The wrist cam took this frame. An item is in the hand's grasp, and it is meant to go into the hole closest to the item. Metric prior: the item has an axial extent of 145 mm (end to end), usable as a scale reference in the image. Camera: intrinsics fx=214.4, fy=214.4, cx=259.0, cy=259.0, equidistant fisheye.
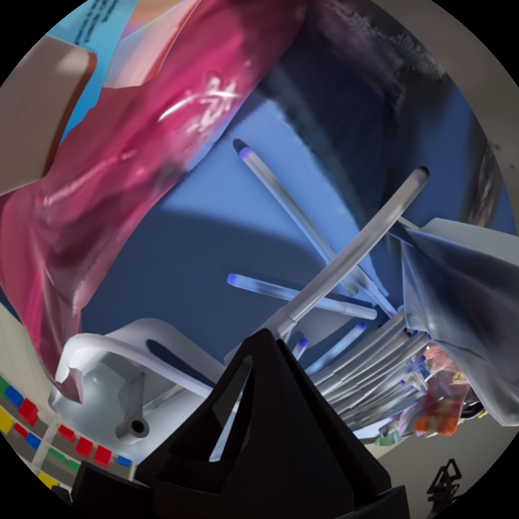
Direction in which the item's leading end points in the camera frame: [-0.70, 0.70, 0.14]
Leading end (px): [229, 365]
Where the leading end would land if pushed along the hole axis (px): [134, 428]
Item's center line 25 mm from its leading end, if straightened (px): [263, 337]
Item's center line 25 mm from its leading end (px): [263, 337]
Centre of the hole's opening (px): [138, 426]

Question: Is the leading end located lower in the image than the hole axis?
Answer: Yes

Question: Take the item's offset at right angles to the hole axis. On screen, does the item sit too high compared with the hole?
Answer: No
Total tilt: 0°
